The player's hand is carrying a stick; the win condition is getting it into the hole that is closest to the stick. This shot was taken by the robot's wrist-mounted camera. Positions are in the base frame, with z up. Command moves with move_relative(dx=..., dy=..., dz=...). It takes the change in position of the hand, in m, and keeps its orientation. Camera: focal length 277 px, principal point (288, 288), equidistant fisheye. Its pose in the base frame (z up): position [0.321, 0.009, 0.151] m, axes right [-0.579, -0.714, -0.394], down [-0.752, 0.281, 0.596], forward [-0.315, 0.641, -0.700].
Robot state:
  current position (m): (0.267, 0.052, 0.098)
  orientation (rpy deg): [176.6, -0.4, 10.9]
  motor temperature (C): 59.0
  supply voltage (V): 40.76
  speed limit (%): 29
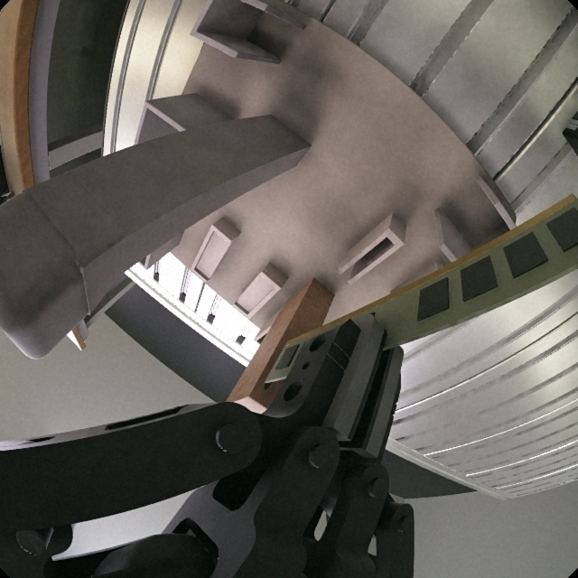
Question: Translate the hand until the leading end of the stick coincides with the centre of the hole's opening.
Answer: move_relative(dx=-0.006, dy=0.007, dz=-0.001)
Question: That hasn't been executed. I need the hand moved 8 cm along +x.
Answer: move_relative(dx=0.080, dy=0.000, dz=0.000)
